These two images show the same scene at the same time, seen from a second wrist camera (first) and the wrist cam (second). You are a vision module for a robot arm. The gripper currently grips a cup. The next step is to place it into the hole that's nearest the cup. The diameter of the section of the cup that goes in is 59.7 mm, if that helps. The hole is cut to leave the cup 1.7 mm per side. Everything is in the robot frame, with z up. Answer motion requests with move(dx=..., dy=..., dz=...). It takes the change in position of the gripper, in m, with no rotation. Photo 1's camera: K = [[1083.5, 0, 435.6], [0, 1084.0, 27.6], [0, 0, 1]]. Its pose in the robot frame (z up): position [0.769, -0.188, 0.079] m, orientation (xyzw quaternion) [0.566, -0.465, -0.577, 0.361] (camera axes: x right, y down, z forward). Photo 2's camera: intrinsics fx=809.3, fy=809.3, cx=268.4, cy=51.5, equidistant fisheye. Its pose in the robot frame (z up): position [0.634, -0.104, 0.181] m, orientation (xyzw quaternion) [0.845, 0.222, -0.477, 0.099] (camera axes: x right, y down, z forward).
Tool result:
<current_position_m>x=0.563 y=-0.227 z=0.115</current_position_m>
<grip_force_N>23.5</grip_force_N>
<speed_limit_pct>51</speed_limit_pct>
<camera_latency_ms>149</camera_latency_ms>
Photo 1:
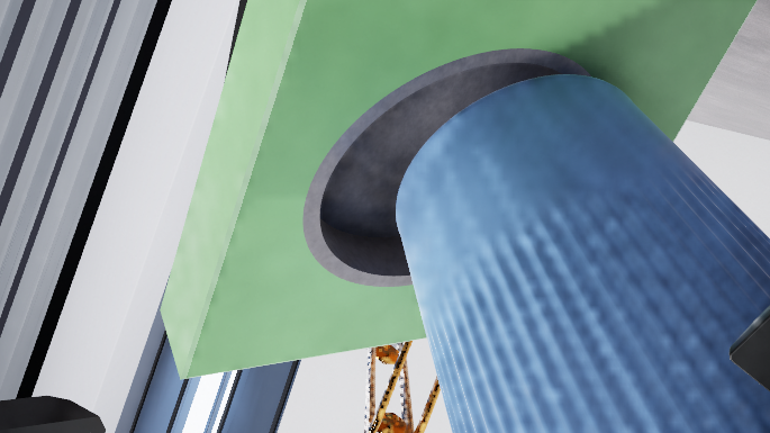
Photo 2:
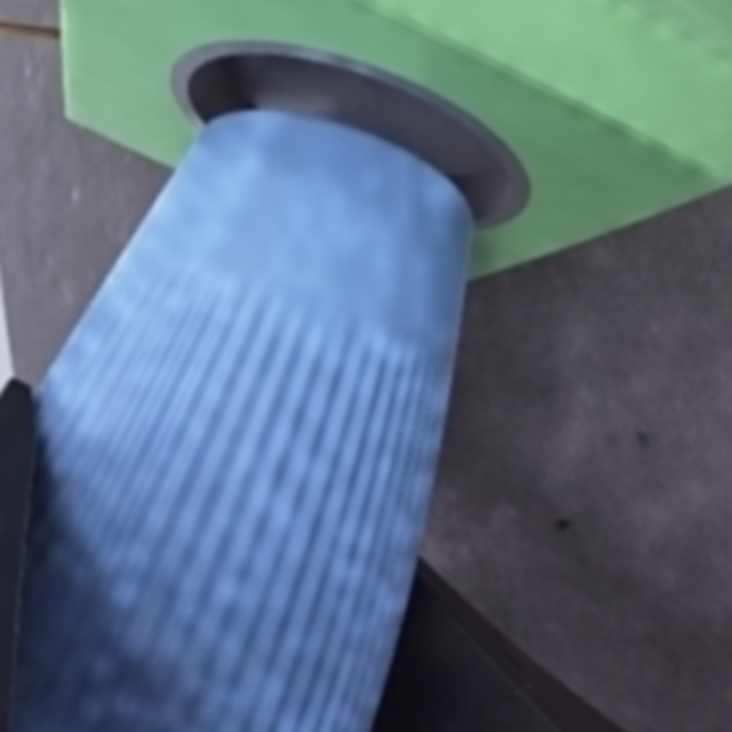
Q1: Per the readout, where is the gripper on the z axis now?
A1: 0.115
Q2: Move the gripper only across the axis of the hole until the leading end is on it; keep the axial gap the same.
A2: move(dx=0.006, dy=0.010, dz=0.006)
